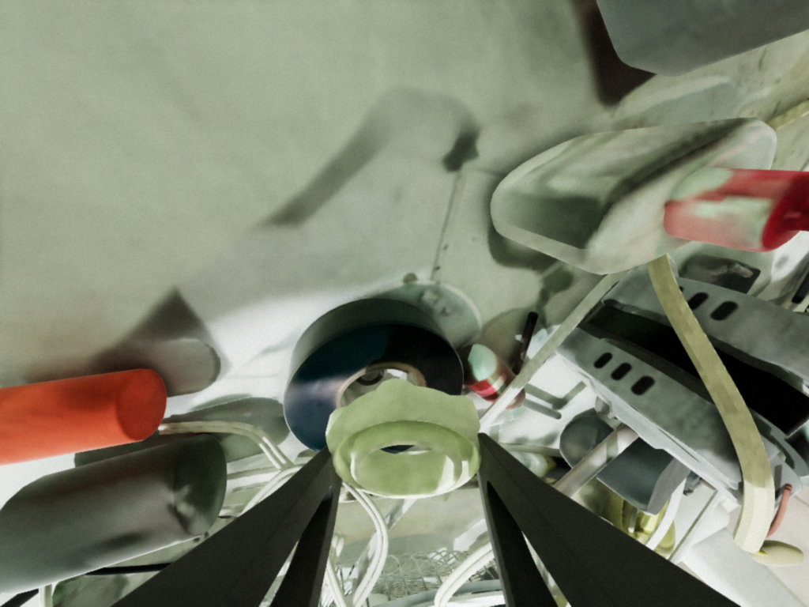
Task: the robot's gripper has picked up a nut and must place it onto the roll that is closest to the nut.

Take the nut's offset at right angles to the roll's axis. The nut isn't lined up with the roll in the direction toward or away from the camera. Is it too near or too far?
Too near
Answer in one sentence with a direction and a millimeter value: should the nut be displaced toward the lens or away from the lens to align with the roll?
It should be displaced 3 mm away from the lens.
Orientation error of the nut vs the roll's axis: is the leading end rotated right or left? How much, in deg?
15° right
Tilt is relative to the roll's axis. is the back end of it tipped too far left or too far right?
left
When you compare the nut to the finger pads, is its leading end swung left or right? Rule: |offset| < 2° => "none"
none
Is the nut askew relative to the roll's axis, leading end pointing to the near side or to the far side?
near side
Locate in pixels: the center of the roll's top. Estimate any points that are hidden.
(380, 401)
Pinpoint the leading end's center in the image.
(406, 431)
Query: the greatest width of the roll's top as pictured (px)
187
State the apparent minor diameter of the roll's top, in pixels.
132
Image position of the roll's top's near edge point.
(359, 326)
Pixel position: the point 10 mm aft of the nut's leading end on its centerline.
(406, 459)
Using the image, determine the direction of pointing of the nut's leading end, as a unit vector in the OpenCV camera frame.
[0.00, -0.53, 0.85]
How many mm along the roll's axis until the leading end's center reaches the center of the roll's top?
20 mm
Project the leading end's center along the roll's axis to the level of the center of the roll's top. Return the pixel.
(394, 390)
